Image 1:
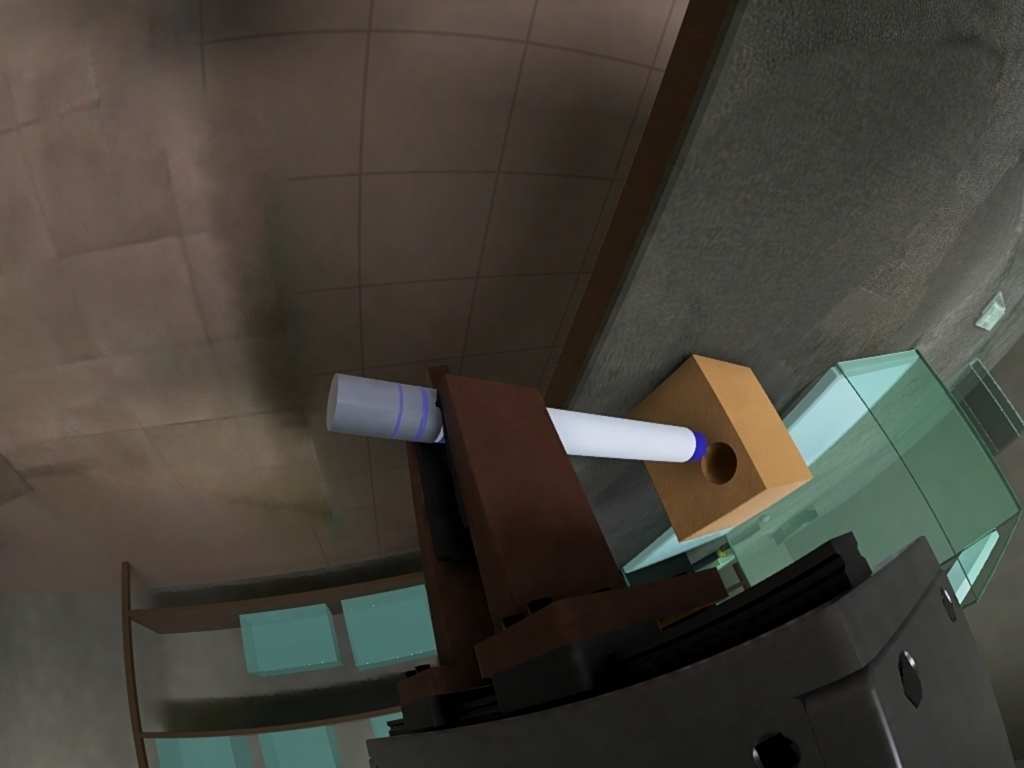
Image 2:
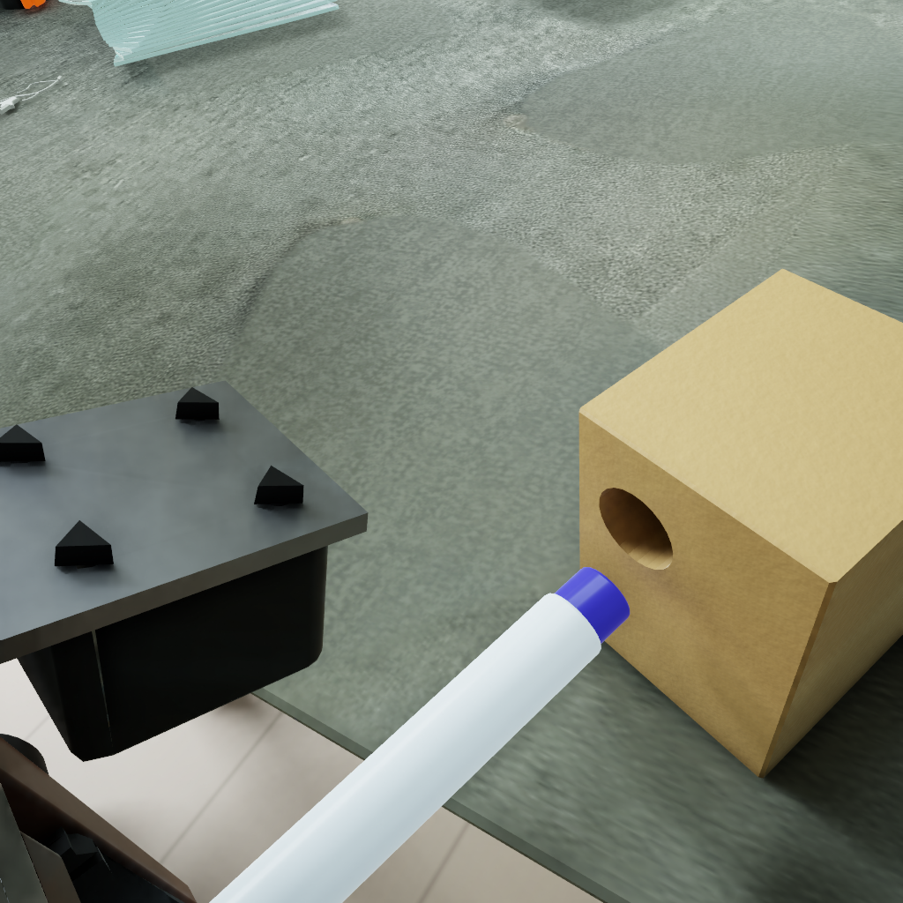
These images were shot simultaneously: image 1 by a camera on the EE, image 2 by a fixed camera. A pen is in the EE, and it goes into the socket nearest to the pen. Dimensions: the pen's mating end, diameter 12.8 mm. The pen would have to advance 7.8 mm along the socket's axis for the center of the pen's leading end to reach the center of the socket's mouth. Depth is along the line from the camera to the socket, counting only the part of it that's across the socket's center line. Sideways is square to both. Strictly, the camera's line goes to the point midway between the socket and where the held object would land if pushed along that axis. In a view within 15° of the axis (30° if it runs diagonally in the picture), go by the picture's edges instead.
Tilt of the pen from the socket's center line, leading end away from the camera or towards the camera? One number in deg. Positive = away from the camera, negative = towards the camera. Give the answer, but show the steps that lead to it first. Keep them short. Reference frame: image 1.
Leading end at [695, 446]
50 mm back along its center line: [597, 435]
If it were straight, that would be at [605, 448]
The difference has a component of 8.4 px away from the camera
At about 2.34 px/mm, that's 8.4 / 2.34 = 3.6 mm
Its back end leans asin(3.6 / 50) = 4° that way, so its leading end points towards the camera
Answer: -4
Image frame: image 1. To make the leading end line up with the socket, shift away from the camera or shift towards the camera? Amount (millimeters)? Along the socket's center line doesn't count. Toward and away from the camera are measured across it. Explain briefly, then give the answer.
Image 1: leading end at [695, 446], socket at [718, 463]
Image 2: leading end at [606, 590], socket at [634, 529]
Let g be the gap along the axis, d the offset away from image 1's camera, and s the offset downward in image 1
s ≈ -7.0 mm
In image 1 it looks 8.4 mm out along the axis: 0.51 g + 0.86 d + 0.03 s = 8.4
In image 2 it looks 10.3 mm out along the axis: 0.88 g + 0.02 d - 0.48 s = 10.3
Solving: g = 7.8 mm, d = 5.4 mm
Answer: towards, 5.4 mm
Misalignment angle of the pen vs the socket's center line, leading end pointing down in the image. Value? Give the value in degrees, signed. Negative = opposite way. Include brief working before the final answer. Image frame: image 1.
Leading end at [695, 446]
50 mm back along its center line: [597, 435]
If it were straight, that would be at [605, 448]
The difference has a component of 13.4 px up in the image
At about 3.27 px/mm, that's 13.4 / 3.27 = 4.1 mm
Its back end leans asin(4.1 / 50) = 5° that way, so its leading end points down in the image
Answer: 5
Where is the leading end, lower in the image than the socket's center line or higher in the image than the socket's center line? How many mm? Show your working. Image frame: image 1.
Leading end at [695, 446], socket at [718, 463]
Gap along the axis ≈ 7.8 mm
Pushed straight in, it lands at [706, 445]
Its miss has a component of 18.2 px up in the image
Scale that way ≈ 2.59 px/mm
Offset = 18.2 / 2.59 = 7.0 mm
Answer: higher, 7.0 mm
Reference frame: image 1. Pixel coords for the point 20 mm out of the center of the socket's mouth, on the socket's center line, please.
[690, 465]
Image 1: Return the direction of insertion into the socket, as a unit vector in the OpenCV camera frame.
[0.82, 0.08, 0.57]
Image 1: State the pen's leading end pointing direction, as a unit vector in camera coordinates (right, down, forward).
[0.86, 0.15, 0.50]
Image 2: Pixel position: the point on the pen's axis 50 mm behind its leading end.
[380, 803]
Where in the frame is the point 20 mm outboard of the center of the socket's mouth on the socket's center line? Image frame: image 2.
[546, 598]
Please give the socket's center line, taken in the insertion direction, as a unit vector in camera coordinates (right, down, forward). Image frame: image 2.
[0.77, -0.51, 0.37]
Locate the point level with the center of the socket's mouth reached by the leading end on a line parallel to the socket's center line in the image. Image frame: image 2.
[638, 565]
